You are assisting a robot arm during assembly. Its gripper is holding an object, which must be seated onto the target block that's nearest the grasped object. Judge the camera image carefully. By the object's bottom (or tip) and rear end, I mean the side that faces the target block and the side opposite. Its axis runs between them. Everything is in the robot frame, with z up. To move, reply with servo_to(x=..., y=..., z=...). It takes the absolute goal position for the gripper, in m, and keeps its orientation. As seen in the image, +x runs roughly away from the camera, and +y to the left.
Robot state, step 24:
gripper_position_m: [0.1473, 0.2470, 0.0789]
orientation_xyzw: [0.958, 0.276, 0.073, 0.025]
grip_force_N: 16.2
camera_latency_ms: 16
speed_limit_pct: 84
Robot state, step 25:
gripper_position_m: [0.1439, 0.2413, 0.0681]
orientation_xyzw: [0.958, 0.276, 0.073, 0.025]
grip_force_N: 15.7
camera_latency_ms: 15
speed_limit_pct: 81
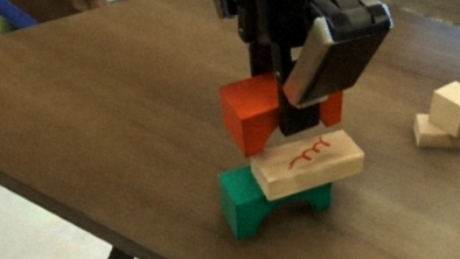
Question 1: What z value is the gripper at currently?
0.0681
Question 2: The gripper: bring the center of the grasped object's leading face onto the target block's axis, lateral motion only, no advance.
servo_to(x=0.1335, y=0.2262, z=0.0681)
